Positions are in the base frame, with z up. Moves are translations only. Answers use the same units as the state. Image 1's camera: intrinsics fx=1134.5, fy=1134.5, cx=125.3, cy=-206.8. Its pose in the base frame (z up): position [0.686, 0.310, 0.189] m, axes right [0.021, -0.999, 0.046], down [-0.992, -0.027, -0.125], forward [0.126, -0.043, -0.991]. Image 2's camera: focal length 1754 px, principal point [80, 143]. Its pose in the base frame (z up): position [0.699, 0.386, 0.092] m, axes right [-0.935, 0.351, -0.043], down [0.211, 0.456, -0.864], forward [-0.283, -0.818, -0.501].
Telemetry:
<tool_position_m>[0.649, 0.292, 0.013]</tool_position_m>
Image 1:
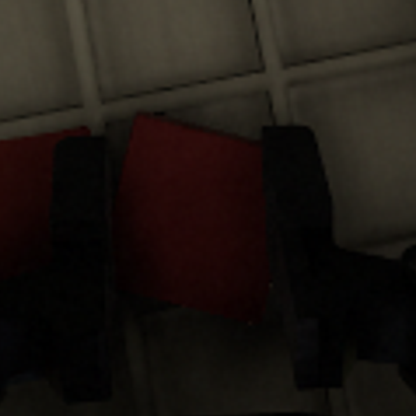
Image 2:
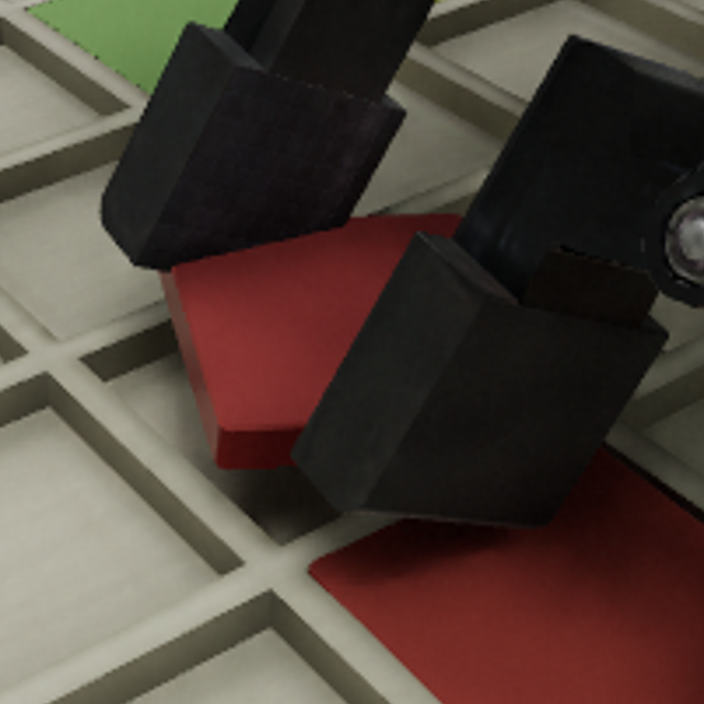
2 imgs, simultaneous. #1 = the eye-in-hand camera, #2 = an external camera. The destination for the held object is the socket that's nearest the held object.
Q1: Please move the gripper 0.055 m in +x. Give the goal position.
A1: [0.704, 0.292, 0.013]
